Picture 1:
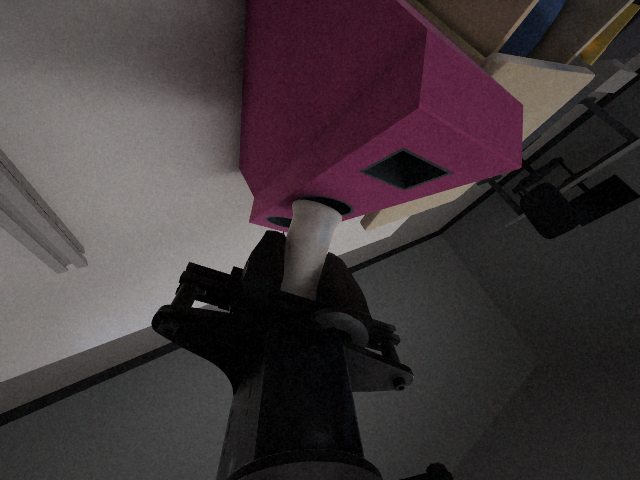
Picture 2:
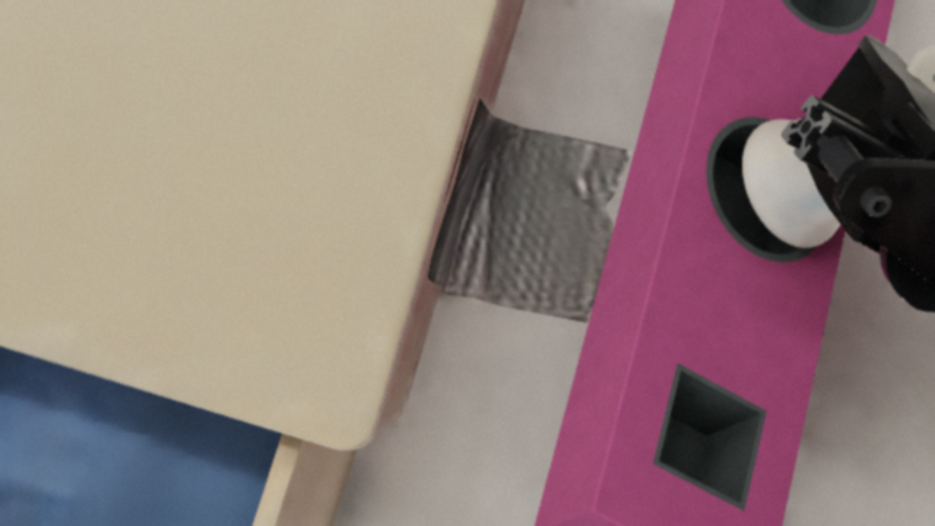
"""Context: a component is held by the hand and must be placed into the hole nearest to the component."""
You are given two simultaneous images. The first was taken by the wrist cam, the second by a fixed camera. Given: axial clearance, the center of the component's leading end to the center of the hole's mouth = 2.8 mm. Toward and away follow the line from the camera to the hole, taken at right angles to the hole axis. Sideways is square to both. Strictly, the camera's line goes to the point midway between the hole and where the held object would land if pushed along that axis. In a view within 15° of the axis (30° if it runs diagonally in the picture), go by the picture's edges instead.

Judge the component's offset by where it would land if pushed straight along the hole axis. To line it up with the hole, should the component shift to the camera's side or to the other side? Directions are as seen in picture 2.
the camera's side

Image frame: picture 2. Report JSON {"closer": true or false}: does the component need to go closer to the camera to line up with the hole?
{"closer": true}

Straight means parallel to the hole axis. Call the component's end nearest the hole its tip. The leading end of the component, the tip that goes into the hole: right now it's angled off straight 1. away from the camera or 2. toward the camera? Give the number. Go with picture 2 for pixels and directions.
2

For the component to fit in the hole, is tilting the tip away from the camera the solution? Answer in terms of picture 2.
Yes

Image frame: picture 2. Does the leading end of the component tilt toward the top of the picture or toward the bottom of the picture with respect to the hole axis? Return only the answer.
up

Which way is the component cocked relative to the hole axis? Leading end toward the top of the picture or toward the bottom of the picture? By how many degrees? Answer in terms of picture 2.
up, 3°
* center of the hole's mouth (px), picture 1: (324, 206)
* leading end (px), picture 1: (317, 210)
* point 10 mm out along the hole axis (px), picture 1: (321, 223)
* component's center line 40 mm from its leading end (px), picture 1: (296, 277)
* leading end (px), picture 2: (789, 185)
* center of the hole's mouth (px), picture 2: (768, 189)
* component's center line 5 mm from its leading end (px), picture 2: (805, 178)
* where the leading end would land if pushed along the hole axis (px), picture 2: (781, 189)
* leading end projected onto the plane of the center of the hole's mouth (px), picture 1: (318, 205)
